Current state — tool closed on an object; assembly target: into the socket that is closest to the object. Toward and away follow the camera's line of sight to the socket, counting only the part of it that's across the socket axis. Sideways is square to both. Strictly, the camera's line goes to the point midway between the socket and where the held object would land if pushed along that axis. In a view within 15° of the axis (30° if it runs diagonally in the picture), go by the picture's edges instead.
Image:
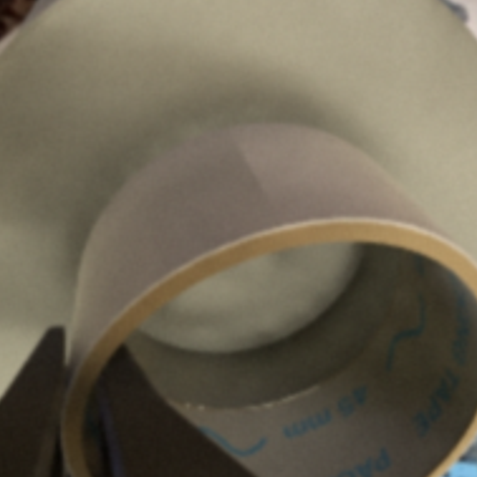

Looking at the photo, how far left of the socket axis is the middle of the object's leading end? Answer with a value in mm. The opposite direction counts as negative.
0.4
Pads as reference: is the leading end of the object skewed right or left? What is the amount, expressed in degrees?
Right, 4°
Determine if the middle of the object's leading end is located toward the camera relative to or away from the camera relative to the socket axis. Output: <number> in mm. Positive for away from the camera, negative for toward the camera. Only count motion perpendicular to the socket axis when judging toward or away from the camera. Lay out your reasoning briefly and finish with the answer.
Leading end at (253, 294), socket at (253, 289)
Gap along the axis ≈ 7.6 mm
Pushed straight in, it lands at (247, 276)
Its miss has a component of 13.8 px toward the camera
Scale that way ≈ 3.26 px/mm
Offset = 13.8 / 3.26 = 4.2 mm
Answer: -4.2
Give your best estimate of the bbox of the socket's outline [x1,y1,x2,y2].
[85, 126, 406, 408]
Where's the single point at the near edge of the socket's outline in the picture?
(197, 139)
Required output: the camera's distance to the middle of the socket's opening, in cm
14.7 cm
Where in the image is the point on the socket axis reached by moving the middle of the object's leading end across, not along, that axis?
(259, 306)
